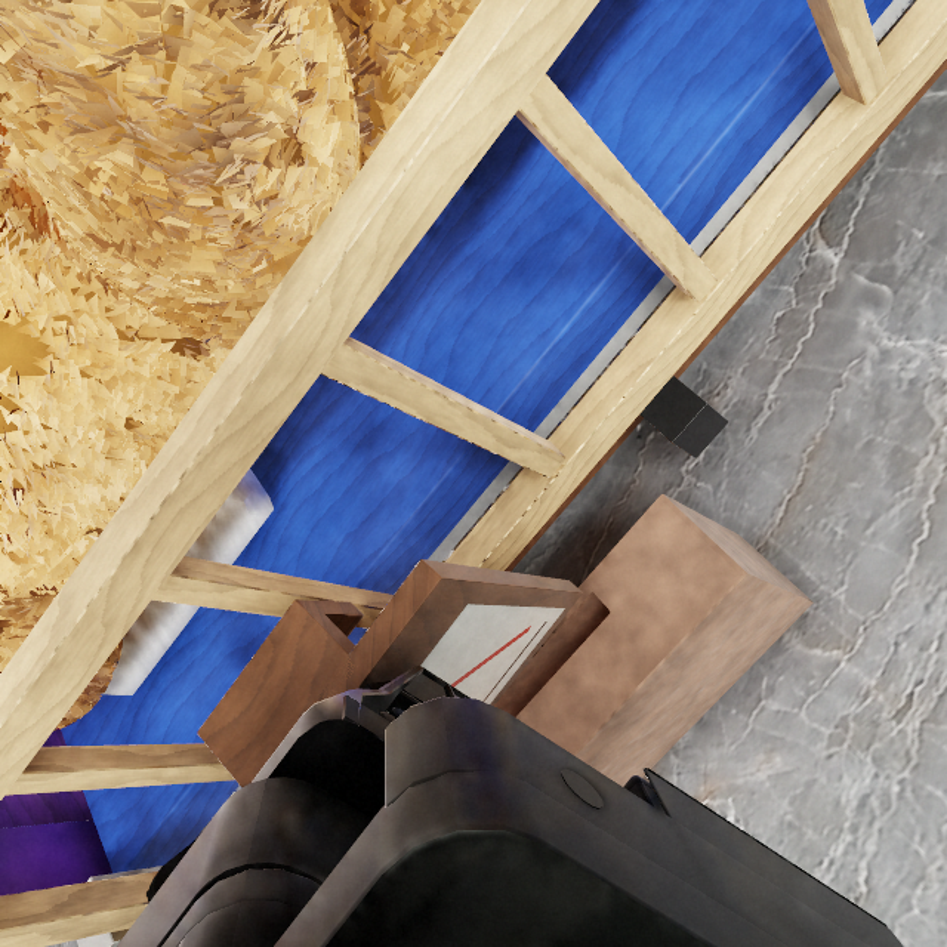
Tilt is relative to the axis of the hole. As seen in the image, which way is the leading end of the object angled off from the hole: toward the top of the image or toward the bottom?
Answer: top
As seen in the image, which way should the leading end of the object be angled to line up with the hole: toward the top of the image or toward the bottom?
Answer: bottom
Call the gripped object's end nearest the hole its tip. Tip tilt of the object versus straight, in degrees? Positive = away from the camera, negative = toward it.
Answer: +12°
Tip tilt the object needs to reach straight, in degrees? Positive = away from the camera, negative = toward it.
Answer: -12°
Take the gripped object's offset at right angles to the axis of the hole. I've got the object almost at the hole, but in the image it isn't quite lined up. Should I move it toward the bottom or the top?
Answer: bottom
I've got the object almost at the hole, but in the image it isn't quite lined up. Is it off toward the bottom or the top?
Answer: top
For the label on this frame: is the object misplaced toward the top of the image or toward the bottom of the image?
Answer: Top
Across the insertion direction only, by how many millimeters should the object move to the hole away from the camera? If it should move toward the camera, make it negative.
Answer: -1.9 mm
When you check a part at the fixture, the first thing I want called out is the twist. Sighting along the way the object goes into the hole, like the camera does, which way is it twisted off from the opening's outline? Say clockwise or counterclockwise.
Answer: counterclockwise
